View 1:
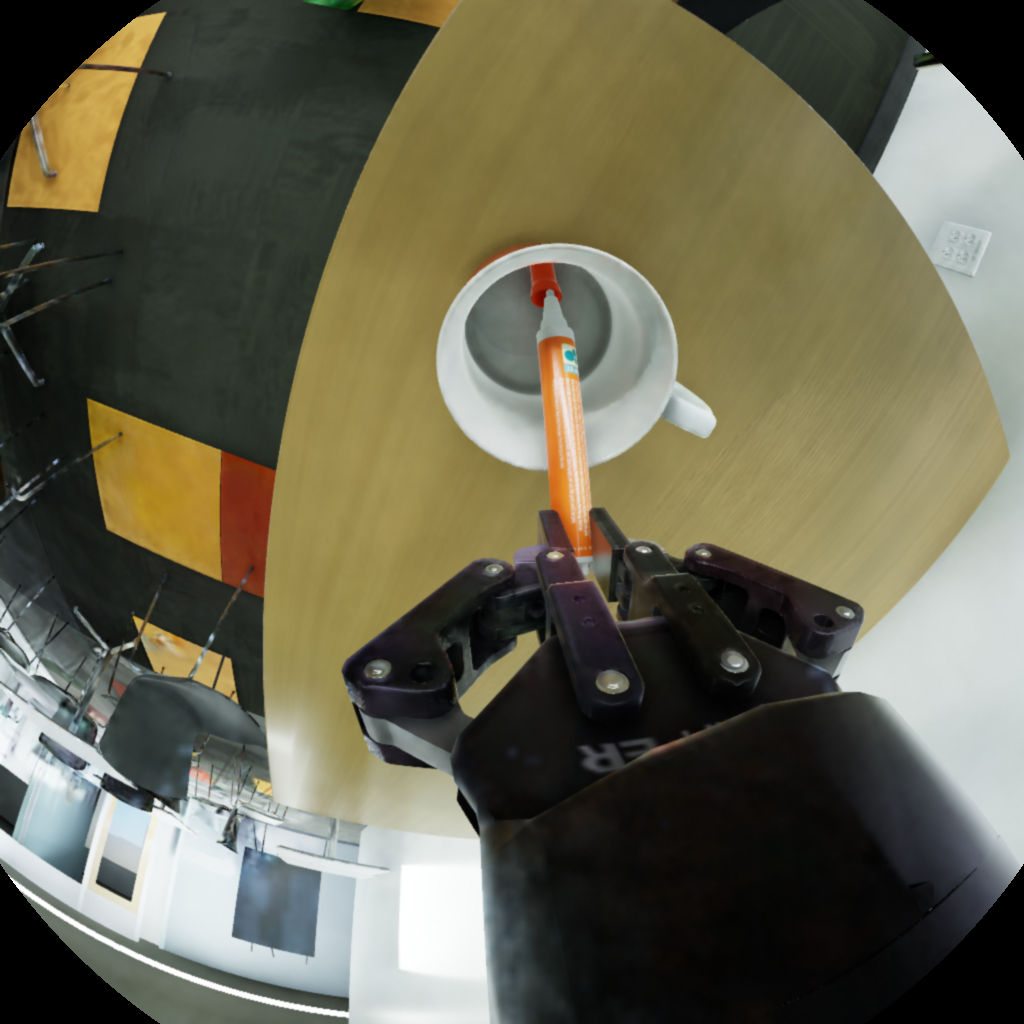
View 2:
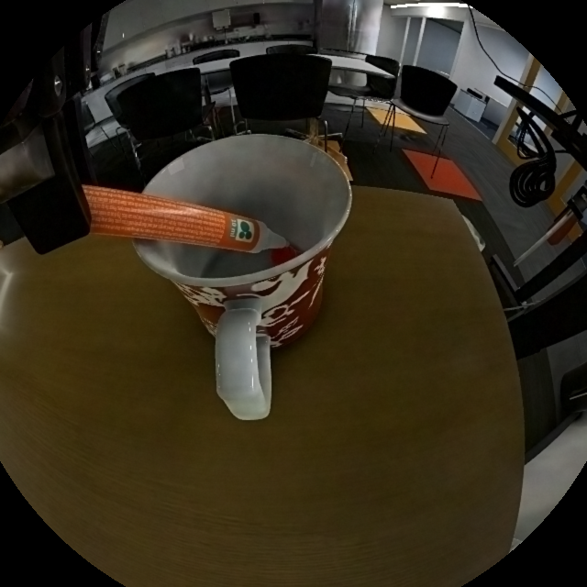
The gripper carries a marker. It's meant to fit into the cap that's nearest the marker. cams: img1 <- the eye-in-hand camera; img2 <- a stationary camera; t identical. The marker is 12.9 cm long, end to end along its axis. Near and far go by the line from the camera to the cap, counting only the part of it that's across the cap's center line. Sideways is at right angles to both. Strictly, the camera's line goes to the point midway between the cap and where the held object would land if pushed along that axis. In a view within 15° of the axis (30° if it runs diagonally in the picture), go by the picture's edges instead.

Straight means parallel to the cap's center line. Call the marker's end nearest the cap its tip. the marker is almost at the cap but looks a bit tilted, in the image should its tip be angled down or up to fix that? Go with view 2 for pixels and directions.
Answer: its tip should be angled down.
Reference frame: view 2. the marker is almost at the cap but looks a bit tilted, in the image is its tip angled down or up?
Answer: its tip is angled up.
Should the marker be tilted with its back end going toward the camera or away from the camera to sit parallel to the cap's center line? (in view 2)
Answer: toward
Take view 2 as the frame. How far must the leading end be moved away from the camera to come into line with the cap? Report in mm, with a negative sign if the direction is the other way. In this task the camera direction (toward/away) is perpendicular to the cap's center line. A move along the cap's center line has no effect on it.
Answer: 5
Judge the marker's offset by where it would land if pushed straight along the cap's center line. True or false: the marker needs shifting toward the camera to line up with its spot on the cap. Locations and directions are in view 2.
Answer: False
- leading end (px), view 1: (549, 290)
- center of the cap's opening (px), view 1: (546, 298)
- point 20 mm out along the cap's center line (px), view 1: (551, 329)
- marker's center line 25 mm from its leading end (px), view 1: (555, 334)
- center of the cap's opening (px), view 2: (280, 254)
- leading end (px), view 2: (287, 244)
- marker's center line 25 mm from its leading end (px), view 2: (256, 237)
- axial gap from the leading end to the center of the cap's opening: 3 mm
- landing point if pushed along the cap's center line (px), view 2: (290, 245)
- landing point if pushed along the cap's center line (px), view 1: (549, 285)
